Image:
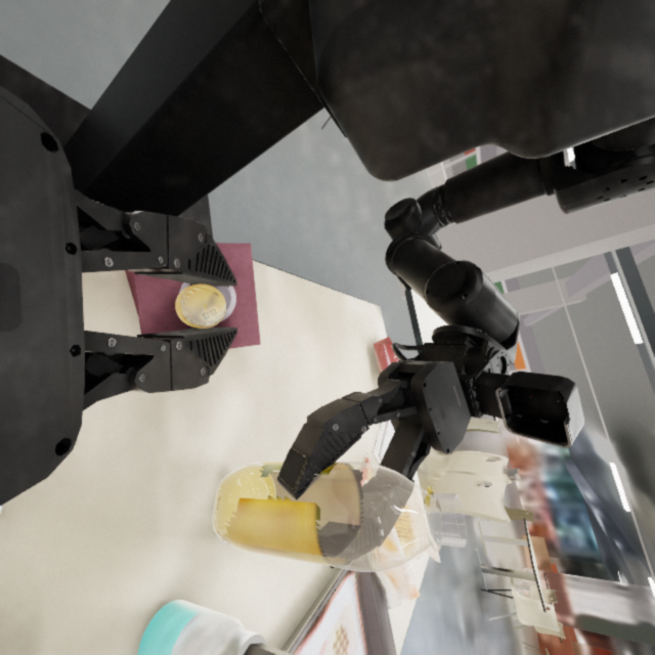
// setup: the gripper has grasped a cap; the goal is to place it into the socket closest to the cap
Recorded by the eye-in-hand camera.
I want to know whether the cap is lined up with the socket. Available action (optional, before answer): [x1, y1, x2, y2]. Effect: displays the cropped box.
[120, 240, 240, 360]
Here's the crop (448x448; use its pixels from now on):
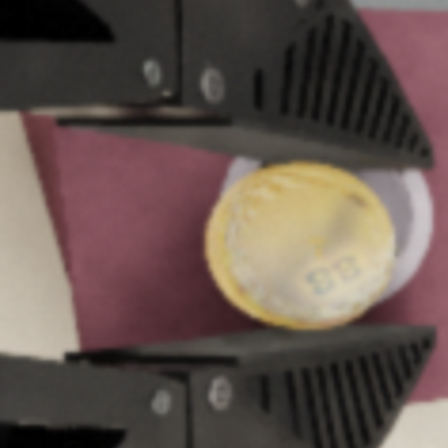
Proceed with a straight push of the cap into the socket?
Not yet. Tilt the cap's tail end 9 degrees left, pivoting on its leading end. Shift the cap 7.3 mm right and 6.3 mm up in the image. Then slide it straight in.
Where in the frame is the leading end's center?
(294, 246)
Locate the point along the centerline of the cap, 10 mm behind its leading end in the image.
(305, 246)
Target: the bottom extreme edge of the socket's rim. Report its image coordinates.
(333, 295)
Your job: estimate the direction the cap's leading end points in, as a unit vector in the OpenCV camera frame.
[-0.57, -0.07, 0.82]
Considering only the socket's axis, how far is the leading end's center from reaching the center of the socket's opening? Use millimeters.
Hard to tell from nearly end-on: roughly 0 to 22 mm. A look from the side would help.
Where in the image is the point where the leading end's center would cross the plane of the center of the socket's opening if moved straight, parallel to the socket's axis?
(293, 245)
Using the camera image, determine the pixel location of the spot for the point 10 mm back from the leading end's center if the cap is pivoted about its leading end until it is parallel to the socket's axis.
(295, 246)
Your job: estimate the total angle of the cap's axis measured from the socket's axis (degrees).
9
